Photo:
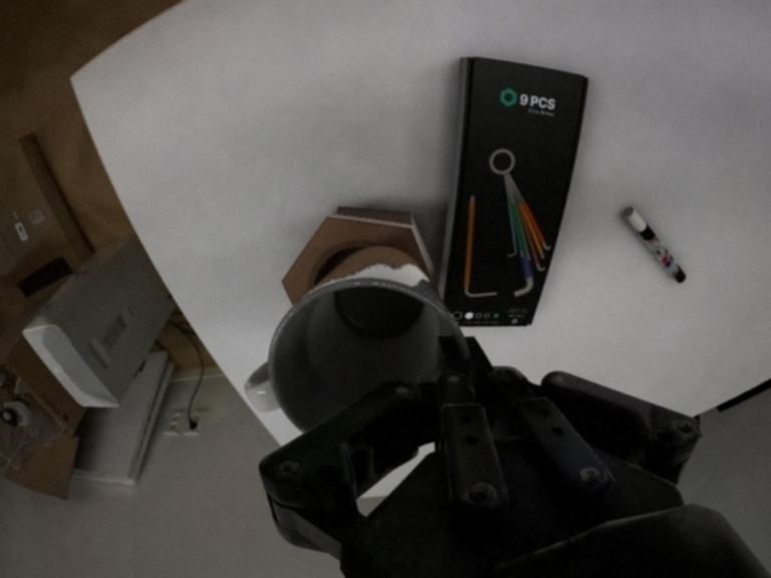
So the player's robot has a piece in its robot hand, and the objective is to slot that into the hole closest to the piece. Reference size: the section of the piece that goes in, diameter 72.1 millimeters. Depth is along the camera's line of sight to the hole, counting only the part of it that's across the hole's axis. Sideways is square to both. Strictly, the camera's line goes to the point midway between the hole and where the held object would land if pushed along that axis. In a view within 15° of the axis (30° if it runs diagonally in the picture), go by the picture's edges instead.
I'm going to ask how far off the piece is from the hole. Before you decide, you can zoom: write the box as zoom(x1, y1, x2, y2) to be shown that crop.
zoom(270, 200, 540, 470)
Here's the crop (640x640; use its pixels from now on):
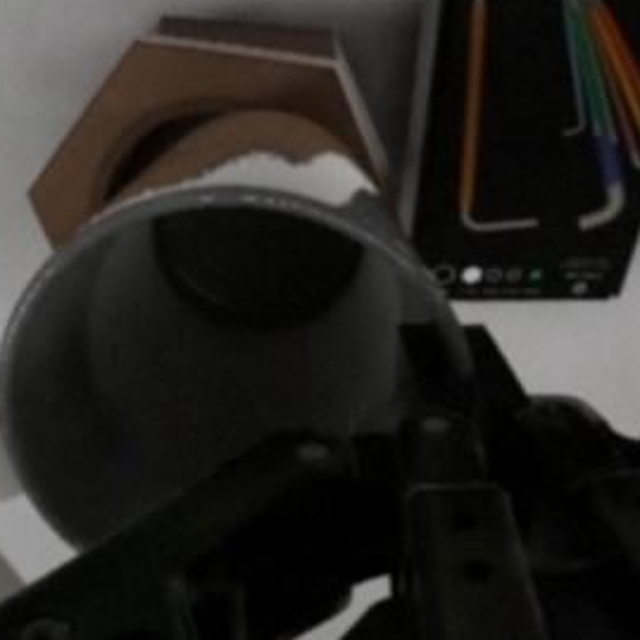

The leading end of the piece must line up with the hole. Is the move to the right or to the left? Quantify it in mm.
left, 13.5 mm

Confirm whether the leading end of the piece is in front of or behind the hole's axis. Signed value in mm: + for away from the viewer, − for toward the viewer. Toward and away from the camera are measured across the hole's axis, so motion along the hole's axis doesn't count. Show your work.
Leading end at [260, 222], hole at [211, 223]
Gap along the axis ≈ 14.5 mm
Pushed straight in, it lands at [264, 211]
Its miss has a component of 34.6 px toward the viewer
Scale that way ≈ 2.97 px/mm
Offset = 34.6 / 2.97 = 11.6 mm
So: -11.6
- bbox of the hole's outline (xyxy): [104, 112, 324, 328]
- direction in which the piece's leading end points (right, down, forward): [0.02, -0.26, 0.96]
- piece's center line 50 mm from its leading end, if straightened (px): [239, 274]
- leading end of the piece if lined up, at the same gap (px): [204, 235]
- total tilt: 4 degrees
